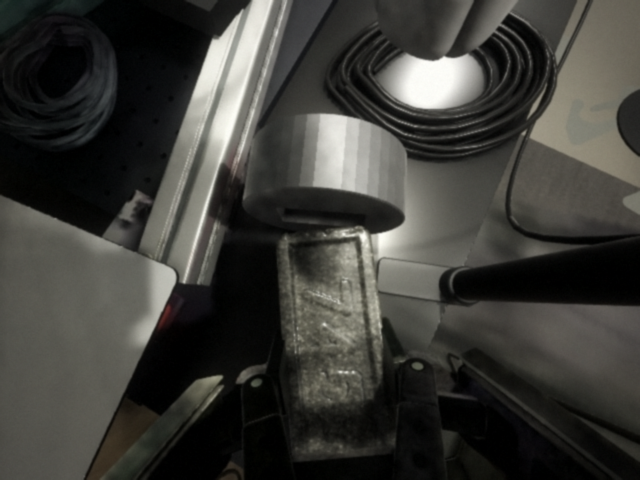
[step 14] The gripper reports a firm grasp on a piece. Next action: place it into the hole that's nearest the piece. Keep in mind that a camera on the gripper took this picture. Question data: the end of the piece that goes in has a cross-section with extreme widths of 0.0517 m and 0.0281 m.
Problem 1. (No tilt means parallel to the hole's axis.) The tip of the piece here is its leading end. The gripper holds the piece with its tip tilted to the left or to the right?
The tip is tilted to the left.
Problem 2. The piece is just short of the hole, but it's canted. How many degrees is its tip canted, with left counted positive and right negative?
+11°
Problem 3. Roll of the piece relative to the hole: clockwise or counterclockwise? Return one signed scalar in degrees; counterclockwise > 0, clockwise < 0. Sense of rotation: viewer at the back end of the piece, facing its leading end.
1
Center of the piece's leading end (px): [322, 232]
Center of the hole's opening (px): [322, 218]
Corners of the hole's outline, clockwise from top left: [273, 207], [371, 214], [364, 227], [283, 221]
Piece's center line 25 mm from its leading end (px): [326, 276]
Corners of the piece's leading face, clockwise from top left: [279, 231], [362, 222], [358, 233], [288, 241]
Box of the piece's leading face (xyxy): [279, 222, 362, 241]
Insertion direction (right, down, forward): [0.09, -0.98, 0.19]
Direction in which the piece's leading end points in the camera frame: [-0.10, -0.97, 0.20]
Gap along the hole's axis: 8.9 mm
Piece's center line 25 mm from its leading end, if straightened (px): [318, 276]
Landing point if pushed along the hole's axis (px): [323, 217]
